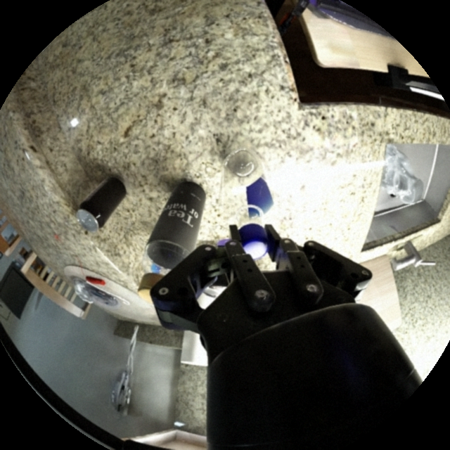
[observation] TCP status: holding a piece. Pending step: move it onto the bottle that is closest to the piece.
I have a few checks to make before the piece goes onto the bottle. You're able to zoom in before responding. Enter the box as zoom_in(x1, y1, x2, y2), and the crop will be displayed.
zoom_in(200, 190, 300, 290)
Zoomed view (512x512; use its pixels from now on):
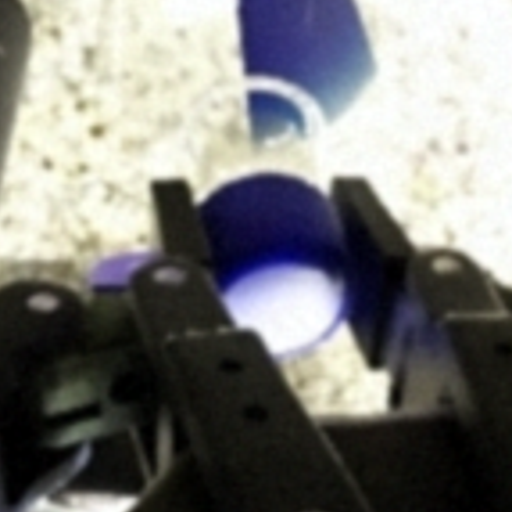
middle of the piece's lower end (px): (261, 236)
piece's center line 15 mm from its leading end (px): (274, 291)
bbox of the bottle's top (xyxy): [195, 156, 321, 250]
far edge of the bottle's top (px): (263, 249)
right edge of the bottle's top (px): (322, 199)
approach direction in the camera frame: [0.04, -0.66, 0.75]
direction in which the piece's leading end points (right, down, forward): [-0.04, -0.59, 0.80]
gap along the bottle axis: 11 mm
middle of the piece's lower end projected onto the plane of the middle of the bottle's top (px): (257, 197)
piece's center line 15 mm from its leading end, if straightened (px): (266, 296)
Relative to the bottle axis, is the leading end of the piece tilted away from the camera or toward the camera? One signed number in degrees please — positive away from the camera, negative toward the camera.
4
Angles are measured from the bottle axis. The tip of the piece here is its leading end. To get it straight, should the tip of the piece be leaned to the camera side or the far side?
Lean it 4° to the camera side.
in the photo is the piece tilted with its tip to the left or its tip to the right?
left
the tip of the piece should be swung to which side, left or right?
right
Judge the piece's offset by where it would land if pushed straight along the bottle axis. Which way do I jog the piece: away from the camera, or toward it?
away
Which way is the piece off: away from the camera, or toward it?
toward
